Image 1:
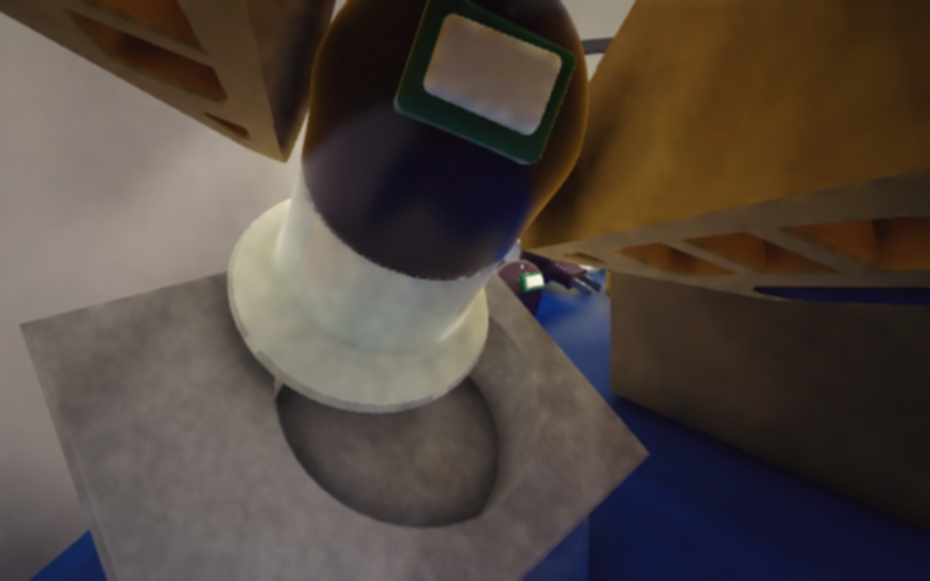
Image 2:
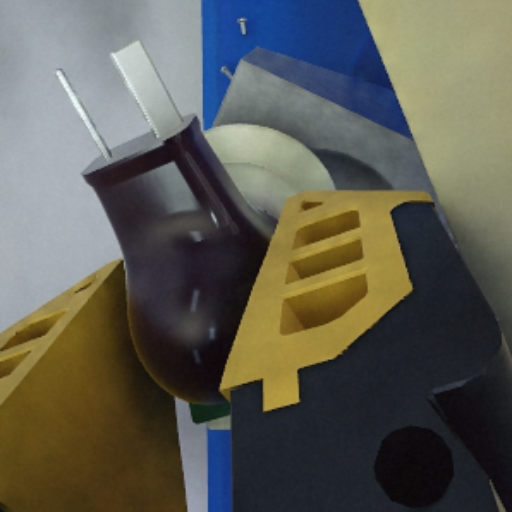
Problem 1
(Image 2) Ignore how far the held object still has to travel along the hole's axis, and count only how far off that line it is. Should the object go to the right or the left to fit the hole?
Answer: It should go to the right.
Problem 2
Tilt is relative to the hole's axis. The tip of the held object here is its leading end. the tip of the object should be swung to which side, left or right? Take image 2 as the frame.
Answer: right
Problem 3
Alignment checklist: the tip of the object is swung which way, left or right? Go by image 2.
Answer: left
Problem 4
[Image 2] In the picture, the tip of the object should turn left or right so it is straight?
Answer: right
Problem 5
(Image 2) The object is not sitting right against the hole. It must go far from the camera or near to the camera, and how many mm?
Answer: Far from the camera, by 2.4 mm.
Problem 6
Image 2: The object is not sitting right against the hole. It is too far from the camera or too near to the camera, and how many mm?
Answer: Too near to the camera, by 2.4 mm.
